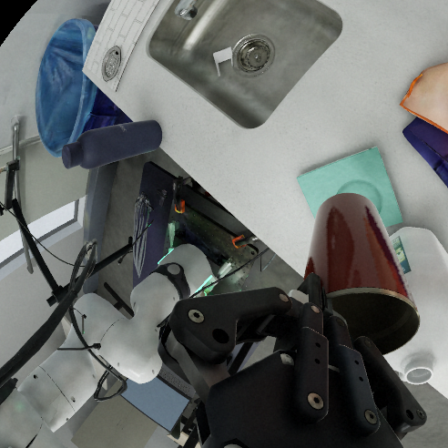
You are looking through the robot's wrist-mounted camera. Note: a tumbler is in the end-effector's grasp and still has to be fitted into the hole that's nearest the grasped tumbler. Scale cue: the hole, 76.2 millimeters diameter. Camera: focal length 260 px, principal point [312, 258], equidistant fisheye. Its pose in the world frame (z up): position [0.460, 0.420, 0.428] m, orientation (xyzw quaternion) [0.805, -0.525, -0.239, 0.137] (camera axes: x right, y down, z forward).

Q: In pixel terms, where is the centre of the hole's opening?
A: [358, 202]
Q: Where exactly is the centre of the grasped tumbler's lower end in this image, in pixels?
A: [347, 220]
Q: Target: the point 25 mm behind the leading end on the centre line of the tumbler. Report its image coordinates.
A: [348, 233]
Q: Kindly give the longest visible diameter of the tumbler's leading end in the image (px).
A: 63
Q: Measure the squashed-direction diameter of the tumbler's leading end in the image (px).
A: 52
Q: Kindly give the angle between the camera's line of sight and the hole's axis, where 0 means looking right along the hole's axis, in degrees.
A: 17
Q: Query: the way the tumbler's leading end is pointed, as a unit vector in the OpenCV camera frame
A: [0.05, -0.66, 0.75]
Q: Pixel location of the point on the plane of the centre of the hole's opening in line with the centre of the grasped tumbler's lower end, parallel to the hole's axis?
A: [357, 189]
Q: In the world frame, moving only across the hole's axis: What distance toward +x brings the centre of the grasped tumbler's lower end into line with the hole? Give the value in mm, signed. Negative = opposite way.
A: -19.4
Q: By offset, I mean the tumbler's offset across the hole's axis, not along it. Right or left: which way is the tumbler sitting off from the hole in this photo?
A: left
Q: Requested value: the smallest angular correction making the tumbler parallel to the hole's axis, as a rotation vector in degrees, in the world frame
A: [-15, 8, 0]
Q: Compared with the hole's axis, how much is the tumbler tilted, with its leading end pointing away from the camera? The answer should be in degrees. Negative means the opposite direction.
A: -10
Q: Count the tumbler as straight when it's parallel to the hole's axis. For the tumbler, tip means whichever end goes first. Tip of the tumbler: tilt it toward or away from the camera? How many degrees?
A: Away, 10°
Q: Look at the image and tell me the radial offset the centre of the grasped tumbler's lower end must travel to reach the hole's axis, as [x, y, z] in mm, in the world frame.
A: [-19.4, -9.6, 0.0]
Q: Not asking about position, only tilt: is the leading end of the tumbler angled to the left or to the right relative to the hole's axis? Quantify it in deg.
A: 14 degrees left
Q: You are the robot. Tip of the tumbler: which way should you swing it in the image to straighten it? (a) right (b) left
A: a
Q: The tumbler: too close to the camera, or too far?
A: Too close
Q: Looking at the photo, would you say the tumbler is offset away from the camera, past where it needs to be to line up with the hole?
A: No
